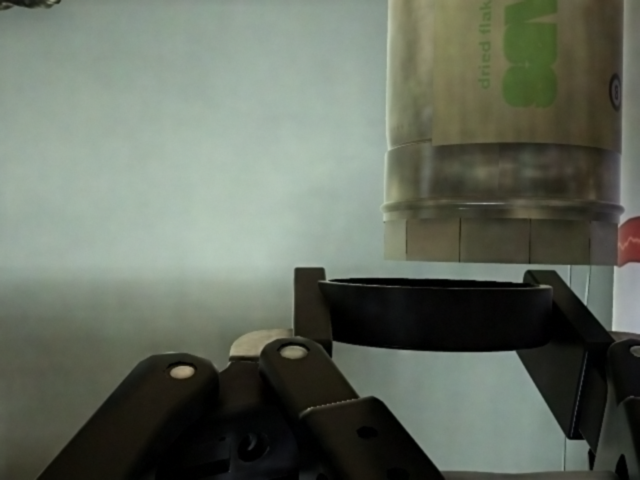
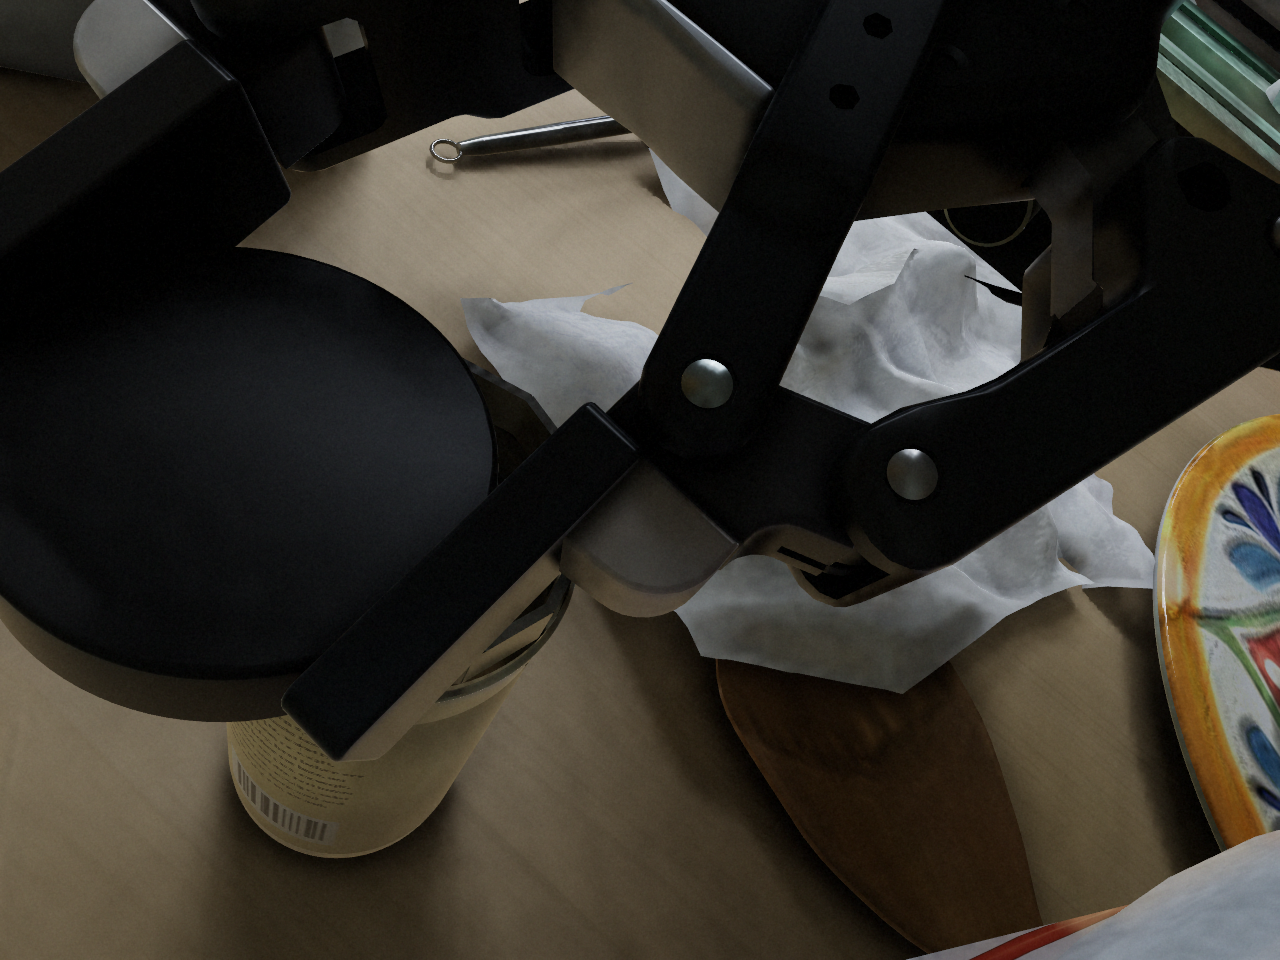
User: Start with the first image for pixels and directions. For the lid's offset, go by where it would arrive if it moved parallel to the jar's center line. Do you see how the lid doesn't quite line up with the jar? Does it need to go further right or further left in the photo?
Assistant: It needs to go further right.
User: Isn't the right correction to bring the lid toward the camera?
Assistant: Yes
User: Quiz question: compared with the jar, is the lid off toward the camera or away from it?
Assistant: Away from it
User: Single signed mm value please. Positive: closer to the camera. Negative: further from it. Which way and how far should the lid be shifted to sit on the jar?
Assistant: 13.7
